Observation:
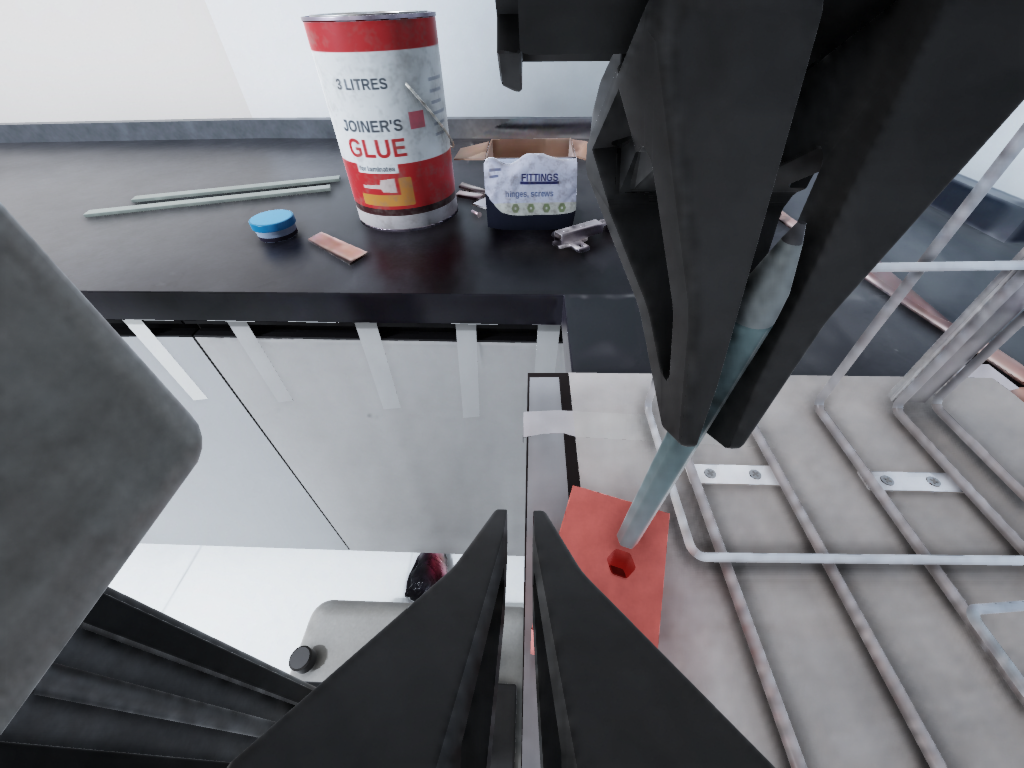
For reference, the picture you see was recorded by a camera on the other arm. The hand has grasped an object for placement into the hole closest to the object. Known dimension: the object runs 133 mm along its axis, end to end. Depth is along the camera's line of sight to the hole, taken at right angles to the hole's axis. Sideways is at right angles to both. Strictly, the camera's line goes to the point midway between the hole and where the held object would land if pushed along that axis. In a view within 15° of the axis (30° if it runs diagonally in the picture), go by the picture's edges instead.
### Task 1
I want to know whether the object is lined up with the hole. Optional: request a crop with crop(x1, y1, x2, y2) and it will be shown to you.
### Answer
crop(560, 490, 690, 620)
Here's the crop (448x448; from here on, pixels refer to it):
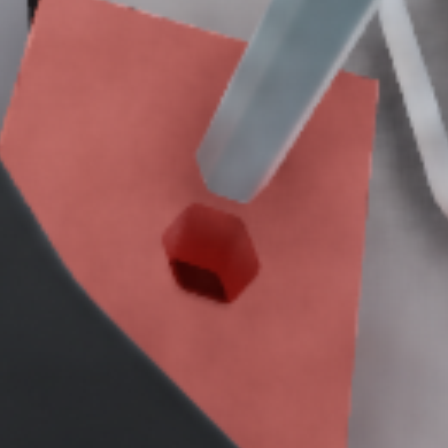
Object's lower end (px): [231, 167]
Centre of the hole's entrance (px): [210, 252]
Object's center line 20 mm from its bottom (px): [270, 98]
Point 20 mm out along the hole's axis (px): [241, 179]
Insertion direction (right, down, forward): [0.02, 0.72, 0.70]
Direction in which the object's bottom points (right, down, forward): [0.01, 0.66, 0.75]
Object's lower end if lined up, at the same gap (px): [224, 220]
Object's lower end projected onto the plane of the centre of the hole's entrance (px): [218, 200]
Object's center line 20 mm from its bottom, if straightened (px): [264, 85]
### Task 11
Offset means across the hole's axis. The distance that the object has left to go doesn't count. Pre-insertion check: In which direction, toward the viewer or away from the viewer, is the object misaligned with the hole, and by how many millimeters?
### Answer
Away from the viewer, 6.4 mm
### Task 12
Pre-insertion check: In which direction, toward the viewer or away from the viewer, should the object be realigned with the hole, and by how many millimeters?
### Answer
Toward the viewer, 6.4 mm
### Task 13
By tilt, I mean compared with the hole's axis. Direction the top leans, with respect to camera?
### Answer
Toward the camera.
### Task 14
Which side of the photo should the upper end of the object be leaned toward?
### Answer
The left.
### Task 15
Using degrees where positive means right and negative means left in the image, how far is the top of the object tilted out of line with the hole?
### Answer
3°
